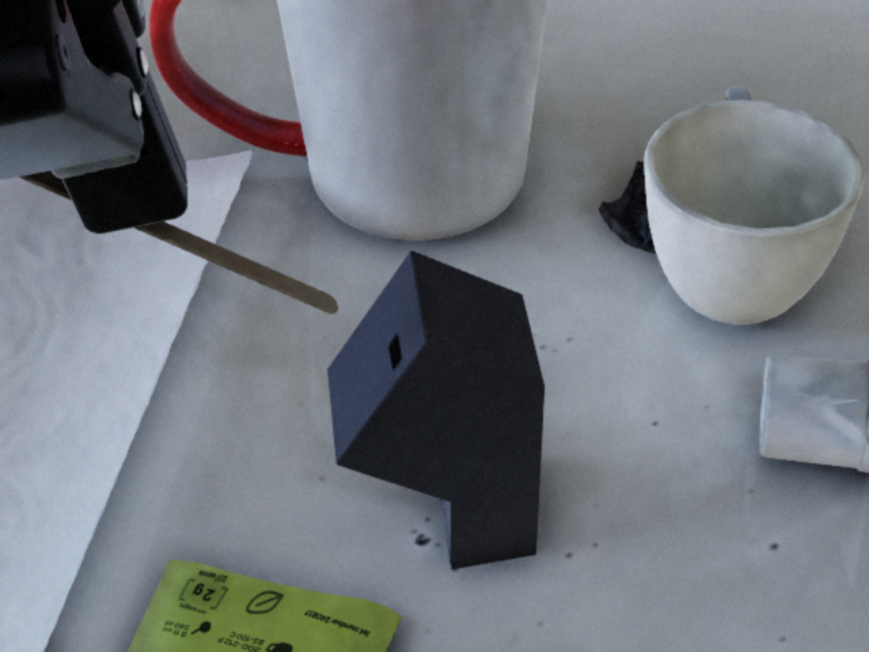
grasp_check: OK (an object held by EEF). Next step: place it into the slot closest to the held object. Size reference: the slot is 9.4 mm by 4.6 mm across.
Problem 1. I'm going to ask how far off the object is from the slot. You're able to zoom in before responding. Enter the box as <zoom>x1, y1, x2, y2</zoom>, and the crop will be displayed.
<zoom>190, 180, 500, 490</zoom>
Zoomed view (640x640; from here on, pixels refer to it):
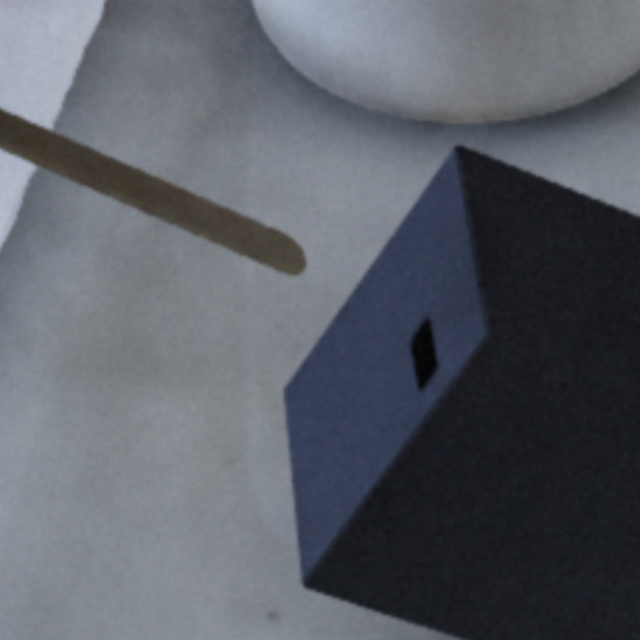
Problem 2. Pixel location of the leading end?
(302, 261)
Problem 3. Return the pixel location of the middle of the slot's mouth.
(423, 354)
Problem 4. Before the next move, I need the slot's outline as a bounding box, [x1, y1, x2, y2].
[411, 318, 436, 389]
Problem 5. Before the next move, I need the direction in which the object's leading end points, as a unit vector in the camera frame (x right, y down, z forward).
[0.75, 0.34, 0.56]
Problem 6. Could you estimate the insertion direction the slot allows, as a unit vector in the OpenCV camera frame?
[0.85, 0.32, 0.41]
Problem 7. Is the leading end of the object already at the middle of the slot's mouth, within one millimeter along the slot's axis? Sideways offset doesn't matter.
no
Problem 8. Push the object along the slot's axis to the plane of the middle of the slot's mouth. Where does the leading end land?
(440, 312)
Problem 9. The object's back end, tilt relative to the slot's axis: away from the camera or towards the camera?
towards
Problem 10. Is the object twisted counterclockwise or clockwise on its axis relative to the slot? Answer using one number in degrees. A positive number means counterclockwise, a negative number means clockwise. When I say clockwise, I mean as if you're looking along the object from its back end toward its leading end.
-3
